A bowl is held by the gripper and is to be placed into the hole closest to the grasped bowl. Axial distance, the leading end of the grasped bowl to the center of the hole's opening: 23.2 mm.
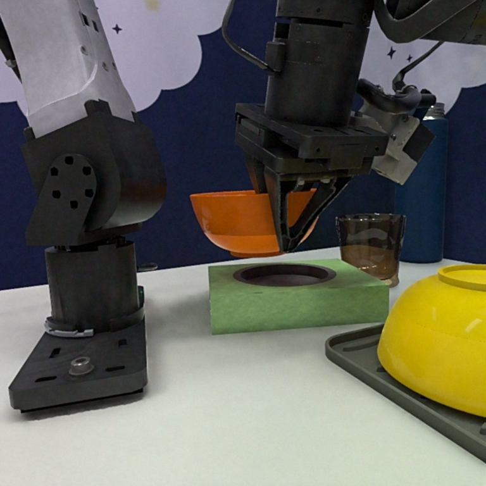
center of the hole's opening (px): (283, 273)
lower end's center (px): (259, 252)
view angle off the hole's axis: 77°
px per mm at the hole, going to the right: 1.1
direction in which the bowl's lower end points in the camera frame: [0.04, 0.99, 0.16]
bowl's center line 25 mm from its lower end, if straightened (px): (258, 224)
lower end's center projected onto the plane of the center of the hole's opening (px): (260, 276)
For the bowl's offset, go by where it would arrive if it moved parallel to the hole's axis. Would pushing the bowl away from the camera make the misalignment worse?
No
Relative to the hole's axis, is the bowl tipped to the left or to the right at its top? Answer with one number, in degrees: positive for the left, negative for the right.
0
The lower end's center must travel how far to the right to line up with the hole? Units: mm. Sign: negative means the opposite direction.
+22.3
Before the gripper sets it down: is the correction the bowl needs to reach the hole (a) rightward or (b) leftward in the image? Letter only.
a
